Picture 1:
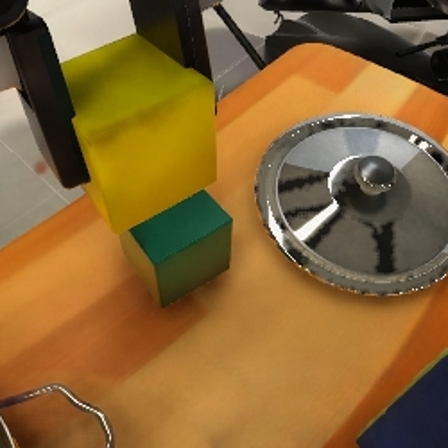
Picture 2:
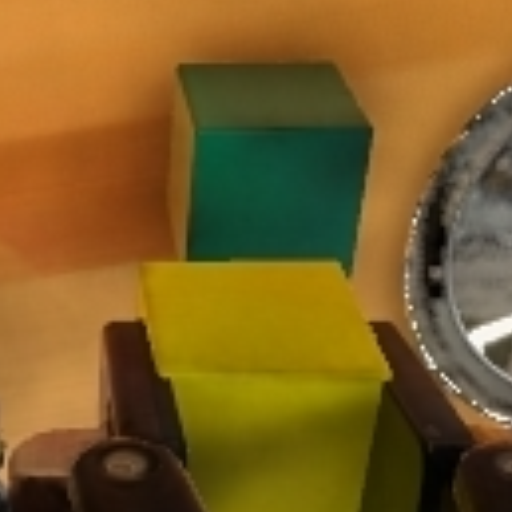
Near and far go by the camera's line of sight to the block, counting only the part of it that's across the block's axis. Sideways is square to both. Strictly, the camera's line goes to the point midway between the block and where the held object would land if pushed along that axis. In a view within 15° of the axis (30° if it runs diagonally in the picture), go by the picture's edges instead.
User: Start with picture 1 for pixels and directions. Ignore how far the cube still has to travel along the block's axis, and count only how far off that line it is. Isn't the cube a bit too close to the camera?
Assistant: Yes
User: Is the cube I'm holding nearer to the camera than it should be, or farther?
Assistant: It's nearer than it should be.
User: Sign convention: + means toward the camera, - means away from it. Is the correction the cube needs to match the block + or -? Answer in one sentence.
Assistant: The correction is -.
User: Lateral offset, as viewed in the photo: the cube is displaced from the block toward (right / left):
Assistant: Left
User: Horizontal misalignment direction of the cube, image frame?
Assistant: left
